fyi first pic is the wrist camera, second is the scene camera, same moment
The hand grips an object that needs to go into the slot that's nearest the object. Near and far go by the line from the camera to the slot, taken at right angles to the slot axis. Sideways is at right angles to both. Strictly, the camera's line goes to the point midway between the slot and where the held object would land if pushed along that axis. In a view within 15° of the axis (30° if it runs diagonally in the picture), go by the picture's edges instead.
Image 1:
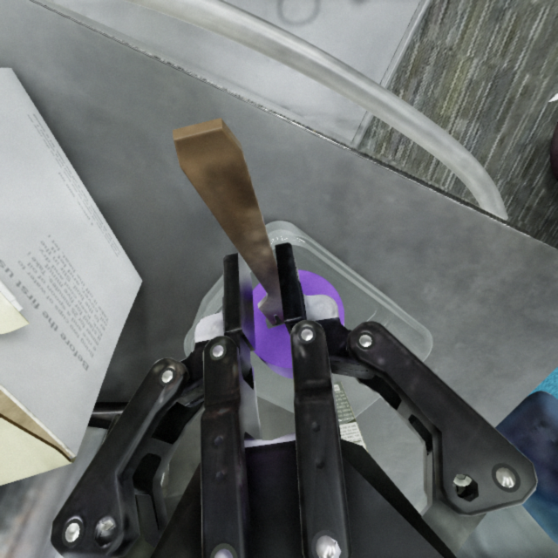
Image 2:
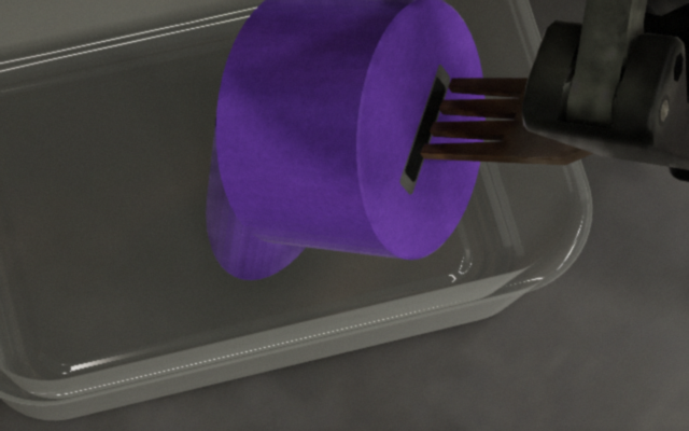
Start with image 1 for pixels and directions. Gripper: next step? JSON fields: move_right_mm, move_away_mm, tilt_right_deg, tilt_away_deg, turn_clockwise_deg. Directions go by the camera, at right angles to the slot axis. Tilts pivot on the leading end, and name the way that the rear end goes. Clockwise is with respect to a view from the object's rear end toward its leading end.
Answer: {"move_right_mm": 2.1, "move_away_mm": 3.5, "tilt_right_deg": 1, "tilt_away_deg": 6, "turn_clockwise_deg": -7}

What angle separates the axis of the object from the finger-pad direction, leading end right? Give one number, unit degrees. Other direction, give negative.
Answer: -1
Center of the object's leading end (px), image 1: (289, 319)
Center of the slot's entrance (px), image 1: (291, 315)
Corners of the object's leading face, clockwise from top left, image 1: (271, 320), (308, 313), (309, 317), (271, 324)
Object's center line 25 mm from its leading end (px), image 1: (285, 309)
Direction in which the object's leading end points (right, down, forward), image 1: [0.14, 0.33, 0.93]
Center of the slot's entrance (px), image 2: (425, 129)
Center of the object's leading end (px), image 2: (437, 118)
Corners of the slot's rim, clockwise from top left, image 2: (437, 75), (446, 88), (414, 183), (404, 172)
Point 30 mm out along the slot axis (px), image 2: (528, 138)
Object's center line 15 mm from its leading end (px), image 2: (486, 119)
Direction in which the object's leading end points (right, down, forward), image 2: [-0.81, -0.05, 0.59]
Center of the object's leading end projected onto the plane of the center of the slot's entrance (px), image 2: (422, 116)
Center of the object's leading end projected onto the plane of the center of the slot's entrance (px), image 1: (290, 321)

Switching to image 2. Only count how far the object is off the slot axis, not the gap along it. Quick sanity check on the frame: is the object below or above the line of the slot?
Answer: Above

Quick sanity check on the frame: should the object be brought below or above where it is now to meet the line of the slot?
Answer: Below
